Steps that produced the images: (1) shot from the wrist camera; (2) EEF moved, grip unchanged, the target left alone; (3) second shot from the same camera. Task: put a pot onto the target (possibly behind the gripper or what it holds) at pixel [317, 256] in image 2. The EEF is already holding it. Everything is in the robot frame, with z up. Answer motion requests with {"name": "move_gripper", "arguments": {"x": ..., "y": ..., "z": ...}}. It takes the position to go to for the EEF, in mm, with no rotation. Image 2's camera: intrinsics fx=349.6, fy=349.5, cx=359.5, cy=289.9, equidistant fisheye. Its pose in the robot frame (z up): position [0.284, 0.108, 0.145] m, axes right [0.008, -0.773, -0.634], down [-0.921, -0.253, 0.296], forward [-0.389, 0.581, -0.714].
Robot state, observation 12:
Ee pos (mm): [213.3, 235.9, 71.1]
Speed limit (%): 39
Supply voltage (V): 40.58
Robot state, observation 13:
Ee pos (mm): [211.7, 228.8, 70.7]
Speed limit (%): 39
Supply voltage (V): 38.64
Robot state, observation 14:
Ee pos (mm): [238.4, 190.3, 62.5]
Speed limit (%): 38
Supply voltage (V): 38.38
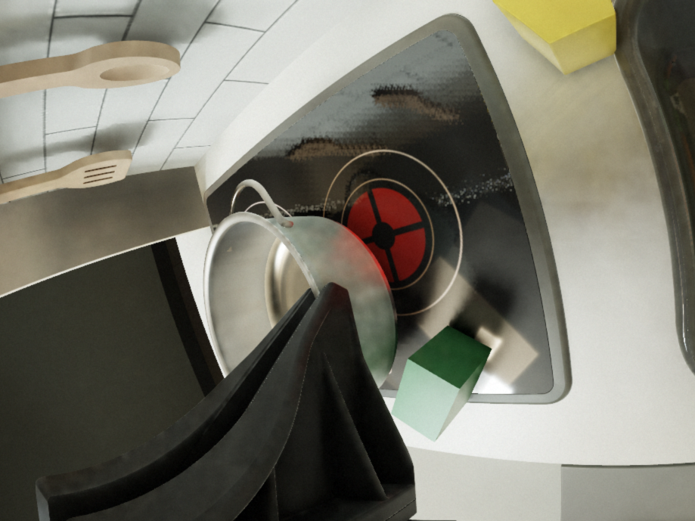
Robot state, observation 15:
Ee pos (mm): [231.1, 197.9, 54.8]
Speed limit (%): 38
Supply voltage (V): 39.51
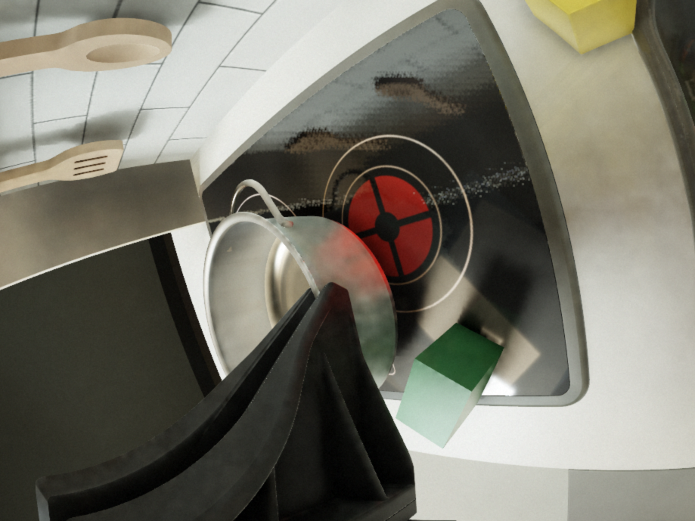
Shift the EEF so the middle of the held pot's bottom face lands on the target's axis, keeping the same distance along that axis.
{"name": "move_gripper", "arguments": {"x": 258.1, "y": 215.0, "z": 54.8}}

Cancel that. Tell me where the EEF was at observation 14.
[238.4, 190.3, 62.5]
